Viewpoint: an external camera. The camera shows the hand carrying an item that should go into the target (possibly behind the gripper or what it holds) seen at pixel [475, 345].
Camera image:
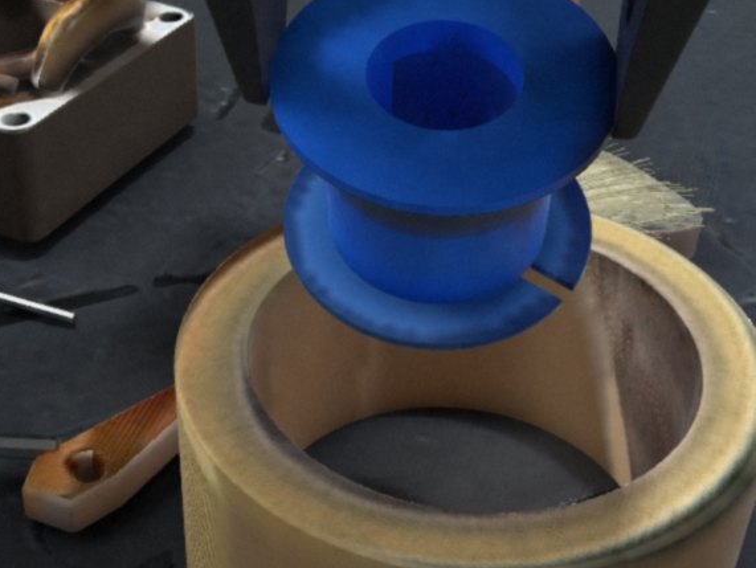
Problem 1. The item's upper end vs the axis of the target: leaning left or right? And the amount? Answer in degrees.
0 degrees
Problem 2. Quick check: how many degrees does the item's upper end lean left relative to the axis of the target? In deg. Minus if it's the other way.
0
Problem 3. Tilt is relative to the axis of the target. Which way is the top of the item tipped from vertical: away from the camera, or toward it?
toward
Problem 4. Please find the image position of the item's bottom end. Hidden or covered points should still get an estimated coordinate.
(436, 225)
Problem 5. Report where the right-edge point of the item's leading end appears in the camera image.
(591, 238)
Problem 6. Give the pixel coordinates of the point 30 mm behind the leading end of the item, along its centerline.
(444, 93)
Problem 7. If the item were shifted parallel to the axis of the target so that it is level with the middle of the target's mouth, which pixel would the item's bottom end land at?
(426, 342)
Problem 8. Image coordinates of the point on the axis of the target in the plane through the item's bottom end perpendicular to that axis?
(488, 227)
